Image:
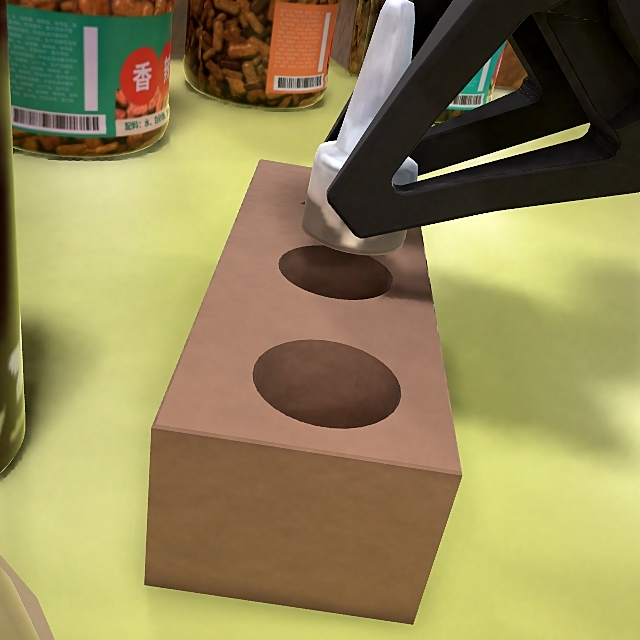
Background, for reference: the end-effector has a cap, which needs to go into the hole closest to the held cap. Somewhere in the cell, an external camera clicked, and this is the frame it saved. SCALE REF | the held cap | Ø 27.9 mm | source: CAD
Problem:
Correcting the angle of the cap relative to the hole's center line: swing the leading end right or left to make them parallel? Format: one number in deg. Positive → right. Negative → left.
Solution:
1

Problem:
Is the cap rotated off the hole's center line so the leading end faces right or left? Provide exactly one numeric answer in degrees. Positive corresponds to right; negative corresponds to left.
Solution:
-1

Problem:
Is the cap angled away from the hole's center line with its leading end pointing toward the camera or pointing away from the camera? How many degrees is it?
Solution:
Toward, 1 deg

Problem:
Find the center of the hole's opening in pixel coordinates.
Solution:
(336, 270)

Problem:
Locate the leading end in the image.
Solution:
(352, 233)

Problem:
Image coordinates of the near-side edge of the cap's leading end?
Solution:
(348, 254)

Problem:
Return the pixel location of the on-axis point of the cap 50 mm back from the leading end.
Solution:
(393, 38)

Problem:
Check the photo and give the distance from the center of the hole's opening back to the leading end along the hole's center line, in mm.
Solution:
12 mm

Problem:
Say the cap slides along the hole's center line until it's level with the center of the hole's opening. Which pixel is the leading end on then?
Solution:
(345, 272)
